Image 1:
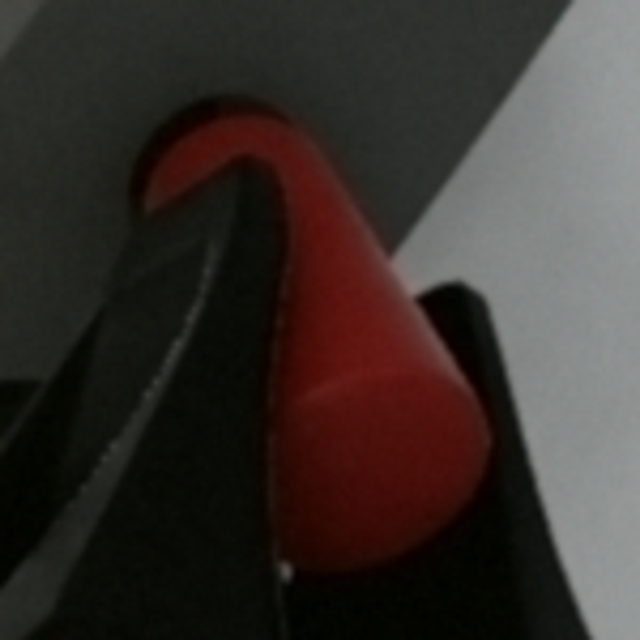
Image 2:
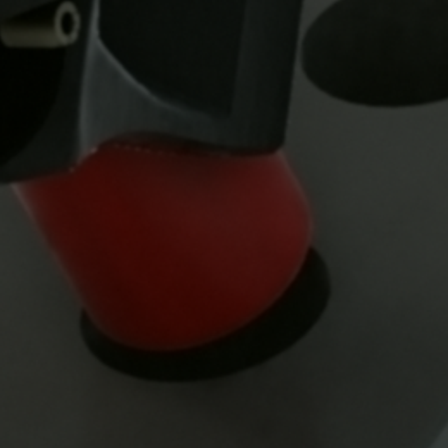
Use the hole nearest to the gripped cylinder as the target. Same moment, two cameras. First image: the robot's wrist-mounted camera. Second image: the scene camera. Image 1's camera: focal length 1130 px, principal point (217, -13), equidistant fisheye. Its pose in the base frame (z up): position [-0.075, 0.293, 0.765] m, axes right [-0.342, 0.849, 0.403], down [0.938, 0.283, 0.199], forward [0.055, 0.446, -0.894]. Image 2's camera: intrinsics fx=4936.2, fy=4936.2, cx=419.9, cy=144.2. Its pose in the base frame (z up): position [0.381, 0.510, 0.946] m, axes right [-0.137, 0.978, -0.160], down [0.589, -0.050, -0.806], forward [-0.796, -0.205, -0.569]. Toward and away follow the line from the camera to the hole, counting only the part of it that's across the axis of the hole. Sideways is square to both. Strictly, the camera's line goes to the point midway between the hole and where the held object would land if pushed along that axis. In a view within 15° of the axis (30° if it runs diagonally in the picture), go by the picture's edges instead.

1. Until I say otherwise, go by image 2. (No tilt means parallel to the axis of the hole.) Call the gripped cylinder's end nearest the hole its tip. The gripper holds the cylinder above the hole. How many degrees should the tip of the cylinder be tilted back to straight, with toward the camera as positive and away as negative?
+6°
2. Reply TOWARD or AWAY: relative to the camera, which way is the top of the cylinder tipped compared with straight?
TOWARD
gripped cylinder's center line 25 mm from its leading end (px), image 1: (279, 295)
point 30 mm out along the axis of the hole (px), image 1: (317, 271)
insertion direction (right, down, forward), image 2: [0.16, 0.81, 0.57]
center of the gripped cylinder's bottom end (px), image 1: (237, 200)
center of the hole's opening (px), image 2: (205, 302)
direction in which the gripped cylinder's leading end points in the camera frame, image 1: [-0.19, -0.30, 0.94]
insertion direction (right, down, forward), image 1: [-0.40, -0.20, 0.89]
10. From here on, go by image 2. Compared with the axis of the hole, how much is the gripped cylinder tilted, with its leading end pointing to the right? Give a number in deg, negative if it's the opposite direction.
+12
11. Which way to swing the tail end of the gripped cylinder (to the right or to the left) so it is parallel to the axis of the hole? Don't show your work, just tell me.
right
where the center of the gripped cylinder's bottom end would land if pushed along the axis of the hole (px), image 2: (210, 302)
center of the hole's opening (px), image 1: (218, 186)
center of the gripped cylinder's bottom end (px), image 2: (200, 262)
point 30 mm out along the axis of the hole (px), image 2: (153, 81)
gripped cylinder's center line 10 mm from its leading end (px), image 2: (166, 201)
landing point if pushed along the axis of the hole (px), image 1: (222, 187)
